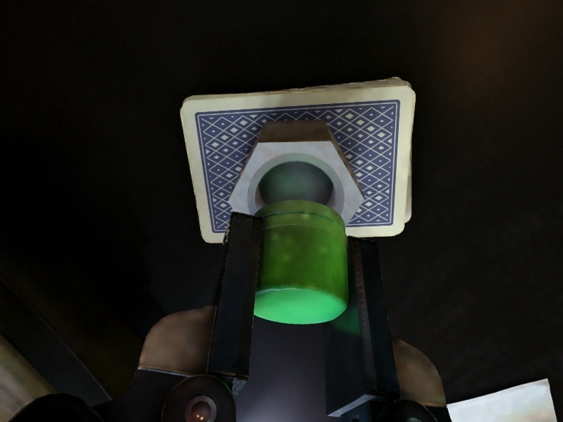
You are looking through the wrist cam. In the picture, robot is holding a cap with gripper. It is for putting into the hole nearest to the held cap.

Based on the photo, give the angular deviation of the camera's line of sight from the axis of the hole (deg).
22 degrees

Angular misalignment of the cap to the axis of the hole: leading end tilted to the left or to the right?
Right

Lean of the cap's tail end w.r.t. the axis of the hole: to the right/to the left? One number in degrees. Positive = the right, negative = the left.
-2

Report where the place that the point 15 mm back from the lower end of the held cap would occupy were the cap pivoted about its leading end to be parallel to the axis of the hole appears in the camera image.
(297, 255)

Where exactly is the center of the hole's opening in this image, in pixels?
(295, 200)

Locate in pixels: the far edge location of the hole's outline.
(295, 236)

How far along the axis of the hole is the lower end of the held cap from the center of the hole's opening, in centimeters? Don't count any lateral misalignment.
2.42 cm

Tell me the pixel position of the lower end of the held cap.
(297, 226)

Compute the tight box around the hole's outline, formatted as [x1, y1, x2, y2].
[254, 160, 336, 236]

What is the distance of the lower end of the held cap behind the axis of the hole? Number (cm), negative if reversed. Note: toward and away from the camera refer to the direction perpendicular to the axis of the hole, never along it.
-0.21

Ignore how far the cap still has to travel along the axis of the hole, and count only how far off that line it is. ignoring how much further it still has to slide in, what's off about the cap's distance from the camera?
it's too close

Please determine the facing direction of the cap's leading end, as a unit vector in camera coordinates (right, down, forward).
[0.06, -0.83, 0.56]

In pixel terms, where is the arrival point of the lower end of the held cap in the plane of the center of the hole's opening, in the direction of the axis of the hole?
(297, 194)

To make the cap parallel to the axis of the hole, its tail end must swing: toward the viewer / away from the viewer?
Toward

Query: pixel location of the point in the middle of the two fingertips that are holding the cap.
(295, 245)
